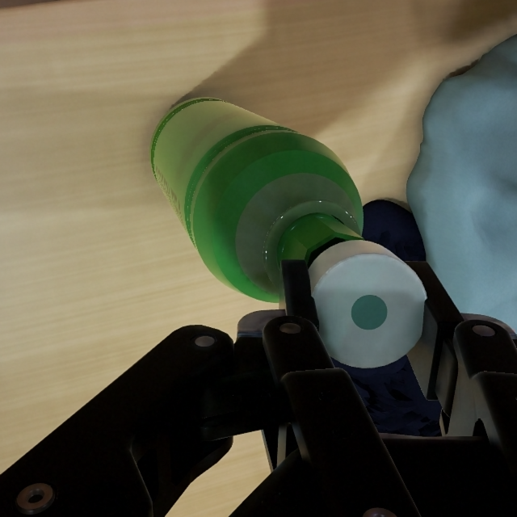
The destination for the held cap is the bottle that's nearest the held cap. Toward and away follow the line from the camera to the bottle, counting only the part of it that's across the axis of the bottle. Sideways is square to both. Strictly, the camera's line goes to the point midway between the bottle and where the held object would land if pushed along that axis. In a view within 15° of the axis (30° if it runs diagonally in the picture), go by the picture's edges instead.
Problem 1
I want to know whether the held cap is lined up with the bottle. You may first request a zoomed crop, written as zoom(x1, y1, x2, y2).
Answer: zoom(290, 200, 450, 360)
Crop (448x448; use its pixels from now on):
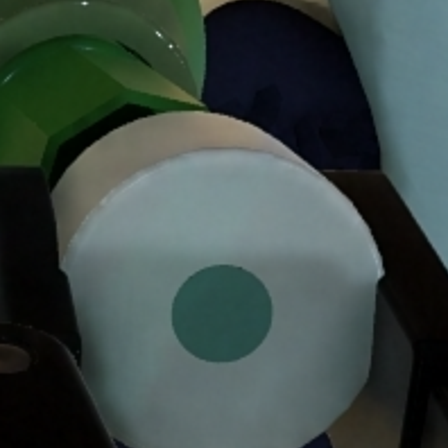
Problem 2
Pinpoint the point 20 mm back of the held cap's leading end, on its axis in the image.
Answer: (220, 312)
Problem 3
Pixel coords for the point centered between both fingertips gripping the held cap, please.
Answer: (170, 256)
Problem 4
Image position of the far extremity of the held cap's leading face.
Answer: (286, 353)
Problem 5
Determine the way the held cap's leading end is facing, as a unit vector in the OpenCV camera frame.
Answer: [-0.01, -0.19, 0.98]
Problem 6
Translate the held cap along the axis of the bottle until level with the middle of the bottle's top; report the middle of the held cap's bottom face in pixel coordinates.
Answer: (143, 221)
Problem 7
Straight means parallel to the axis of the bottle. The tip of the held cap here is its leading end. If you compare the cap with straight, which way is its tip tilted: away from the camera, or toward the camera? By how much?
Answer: Away from the camera, 17 degrees
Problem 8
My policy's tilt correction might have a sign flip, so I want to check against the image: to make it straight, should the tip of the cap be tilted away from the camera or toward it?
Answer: The tip should be tilted toward the camera.
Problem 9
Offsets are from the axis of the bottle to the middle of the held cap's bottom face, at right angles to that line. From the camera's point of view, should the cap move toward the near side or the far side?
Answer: Toward the near side.
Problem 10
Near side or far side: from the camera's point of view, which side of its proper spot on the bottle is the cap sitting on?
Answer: Far side
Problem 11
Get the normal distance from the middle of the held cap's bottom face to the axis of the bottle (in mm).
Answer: 2.9 mm
